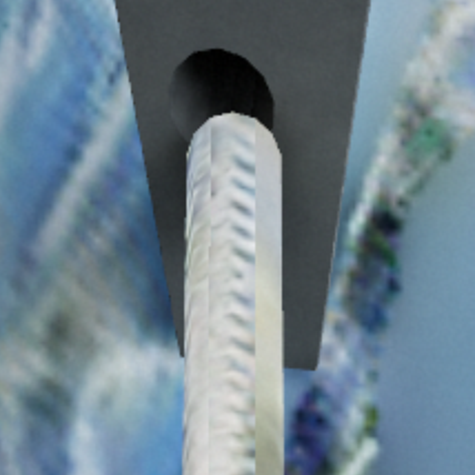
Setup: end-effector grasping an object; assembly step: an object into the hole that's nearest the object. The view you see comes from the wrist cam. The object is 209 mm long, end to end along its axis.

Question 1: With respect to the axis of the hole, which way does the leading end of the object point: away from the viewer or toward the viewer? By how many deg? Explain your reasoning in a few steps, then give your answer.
Leading end at [234, 164]
50 mm back along its center line: [233, 404]
If it were straight, that would be at [203, 419]
The difference has a component of 17.4 px toward the viewer
At about 2.97 px/mm, that's 17.4 / 2.97 = 5.9 mm
Its back end leans asin(5.9 / 50) = 7° that way, so its leading end points away from the viewer
Final answer: 7 deg away

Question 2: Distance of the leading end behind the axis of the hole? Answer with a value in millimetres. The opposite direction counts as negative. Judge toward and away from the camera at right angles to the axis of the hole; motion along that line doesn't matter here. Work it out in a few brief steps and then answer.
Leading end at [234, 164], hole at [221, 109]
Gap along the axis ≈ 2.3 mm
Pushed straight in, it lands at [235, 153]
Its miss has a component of 39.6 px away from the viewer
Scale that way ≈ 5.25 px/mm
Offset = 39.6 / 5.25 = 7.5 mm
Final answer: +7.5

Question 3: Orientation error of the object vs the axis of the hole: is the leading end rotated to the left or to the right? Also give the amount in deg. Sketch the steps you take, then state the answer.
Leading end at [234, 164]
50 mm back along its center line: [233, 404]
If it were straight, that would be at [203, 419]
The difference has a component of 26.3 px to the right
At about 5.47 px/mm, that's 26.3 / 5.47 = 4.8 mm
Its back end leans asin(4.8 / 50) = 6° that way, so its leading end points to the left
Final answer: 6 deg left

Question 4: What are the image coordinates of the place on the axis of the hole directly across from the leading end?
[220, 121]
